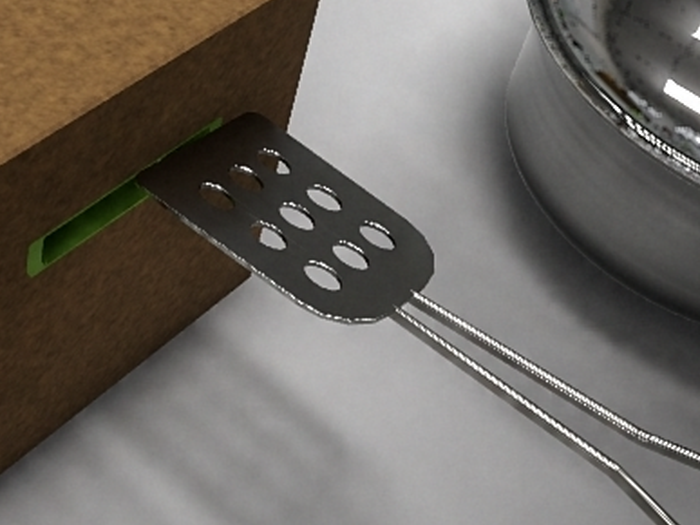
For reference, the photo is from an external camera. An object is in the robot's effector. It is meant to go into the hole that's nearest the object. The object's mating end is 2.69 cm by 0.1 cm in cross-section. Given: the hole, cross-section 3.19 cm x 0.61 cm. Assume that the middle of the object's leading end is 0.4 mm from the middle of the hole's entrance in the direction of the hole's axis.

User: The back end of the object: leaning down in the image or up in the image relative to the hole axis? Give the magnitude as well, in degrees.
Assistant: 0.7 deg up

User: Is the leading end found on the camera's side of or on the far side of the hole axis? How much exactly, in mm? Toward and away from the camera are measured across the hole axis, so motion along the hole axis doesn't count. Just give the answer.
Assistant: 5 mm to the far side

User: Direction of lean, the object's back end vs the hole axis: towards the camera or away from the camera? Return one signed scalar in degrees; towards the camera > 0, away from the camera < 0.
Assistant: +0.3

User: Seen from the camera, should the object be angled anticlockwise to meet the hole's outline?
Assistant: Yes

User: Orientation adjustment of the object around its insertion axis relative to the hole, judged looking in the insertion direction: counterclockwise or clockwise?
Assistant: counterclockwise

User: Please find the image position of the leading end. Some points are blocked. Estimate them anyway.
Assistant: [192, 142]

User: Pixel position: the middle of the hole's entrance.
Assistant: [129, 194]

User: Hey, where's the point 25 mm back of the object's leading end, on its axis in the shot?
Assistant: [334, 244]

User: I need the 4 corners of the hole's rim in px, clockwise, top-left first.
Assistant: [43, 237], [210, 125], [204, 155], [40, 269]

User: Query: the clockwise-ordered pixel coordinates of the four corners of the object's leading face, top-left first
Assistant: [129, 174], [251, 108], [250, 112], [128, 179]

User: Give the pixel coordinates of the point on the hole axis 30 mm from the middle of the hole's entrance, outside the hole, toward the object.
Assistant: [299, 328]

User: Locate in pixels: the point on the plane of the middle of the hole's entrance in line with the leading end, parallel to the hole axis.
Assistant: [190, 140]

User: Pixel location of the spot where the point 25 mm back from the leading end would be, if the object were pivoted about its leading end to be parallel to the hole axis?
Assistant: [333, 246]
